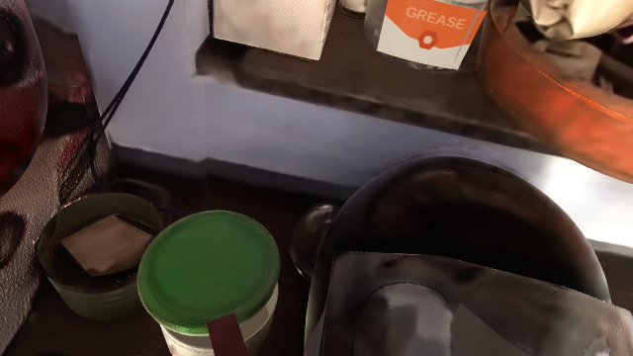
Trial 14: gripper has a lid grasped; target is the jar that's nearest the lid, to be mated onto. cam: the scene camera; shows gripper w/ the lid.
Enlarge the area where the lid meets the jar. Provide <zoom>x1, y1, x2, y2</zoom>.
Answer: <zoom>40, 66, 330, 356</zoom>
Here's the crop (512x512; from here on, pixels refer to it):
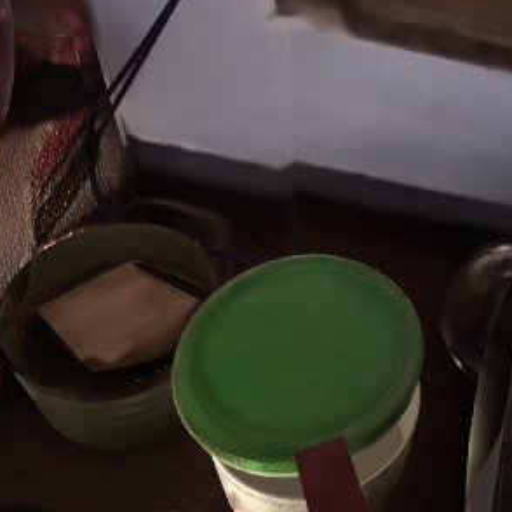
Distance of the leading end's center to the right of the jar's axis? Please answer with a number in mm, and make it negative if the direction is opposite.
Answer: -5
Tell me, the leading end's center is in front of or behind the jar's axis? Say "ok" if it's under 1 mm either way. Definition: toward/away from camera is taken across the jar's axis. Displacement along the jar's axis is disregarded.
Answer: Behind
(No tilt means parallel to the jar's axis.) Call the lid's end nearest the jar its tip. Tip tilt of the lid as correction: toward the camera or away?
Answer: As correction, the tip should be tilted 2° away from the camera.
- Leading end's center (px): [303, 360]
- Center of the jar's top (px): [314, 392]
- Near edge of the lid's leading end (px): [307, 476]
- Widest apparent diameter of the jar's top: 222 px
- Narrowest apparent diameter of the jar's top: 193 px
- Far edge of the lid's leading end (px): [300, 267]
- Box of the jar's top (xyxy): [200, 304, 420, 501]
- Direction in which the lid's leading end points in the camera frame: [-0.05, 0.69, 0.72]
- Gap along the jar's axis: 25 mm
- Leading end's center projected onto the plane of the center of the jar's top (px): [304, 384]
